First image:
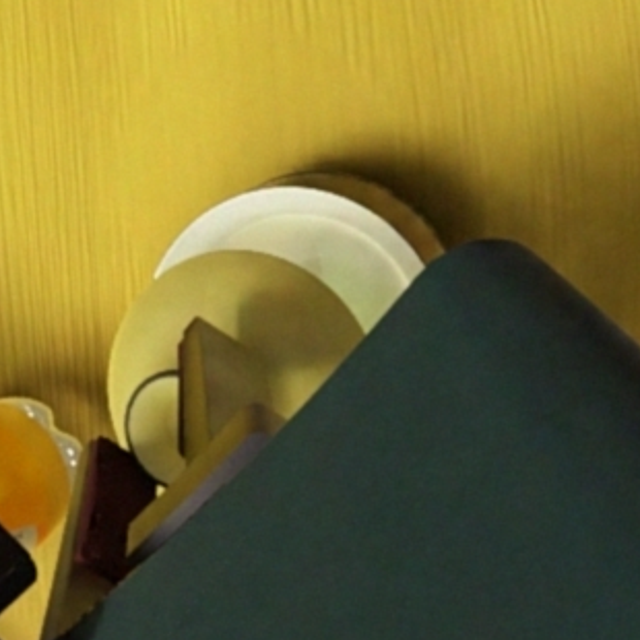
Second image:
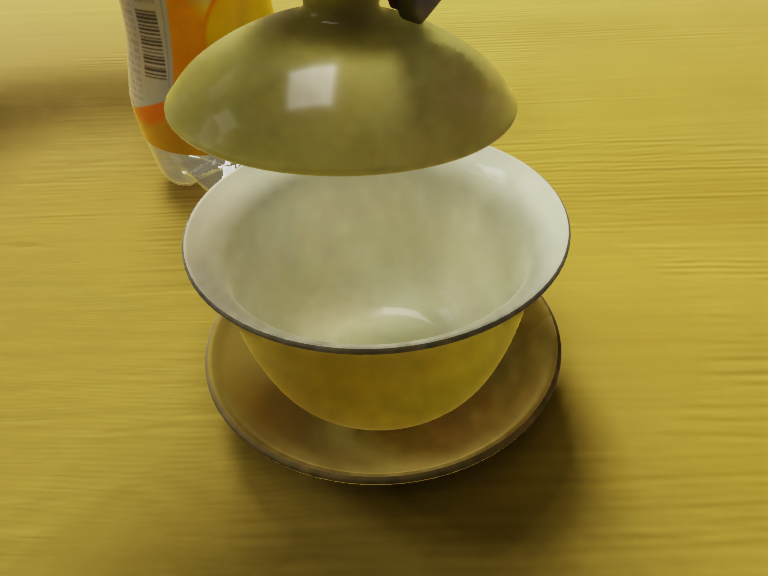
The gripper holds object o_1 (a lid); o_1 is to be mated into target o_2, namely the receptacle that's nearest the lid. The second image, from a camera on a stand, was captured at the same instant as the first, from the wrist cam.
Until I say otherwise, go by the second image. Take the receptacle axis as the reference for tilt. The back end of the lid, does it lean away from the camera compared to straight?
Yes
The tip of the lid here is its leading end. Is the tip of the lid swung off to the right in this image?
No.
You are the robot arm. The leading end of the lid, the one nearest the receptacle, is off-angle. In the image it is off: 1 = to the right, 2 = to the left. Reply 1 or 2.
2
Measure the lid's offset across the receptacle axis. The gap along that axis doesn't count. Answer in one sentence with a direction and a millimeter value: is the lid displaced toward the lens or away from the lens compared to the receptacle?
It is displaced 5.3 mm away from the lens.
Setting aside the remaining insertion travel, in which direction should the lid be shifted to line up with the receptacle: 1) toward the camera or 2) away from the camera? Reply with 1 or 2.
1
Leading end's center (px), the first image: [237, 399]
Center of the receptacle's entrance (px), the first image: [287, 351]
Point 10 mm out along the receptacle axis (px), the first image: [276, 360]
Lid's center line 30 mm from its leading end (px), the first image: [180, 432]
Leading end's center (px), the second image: [343, 100]
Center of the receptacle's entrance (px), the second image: [375, 216]
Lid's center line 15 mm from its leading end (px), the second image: [341, 28]
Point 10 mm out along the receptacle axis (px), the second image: [373, 179]
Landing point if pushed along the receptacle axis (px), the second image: [351, 205]
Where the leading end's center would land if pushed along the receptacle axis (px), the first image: [270, 370]
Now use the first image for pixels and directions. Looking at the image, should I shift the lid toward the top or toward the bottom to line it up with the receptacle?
Shift it toward the top of the image.
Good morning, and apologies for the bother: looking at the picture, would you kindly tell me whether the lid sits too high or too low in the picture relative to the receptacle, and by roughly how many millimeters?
Too low, by 6.3 mm
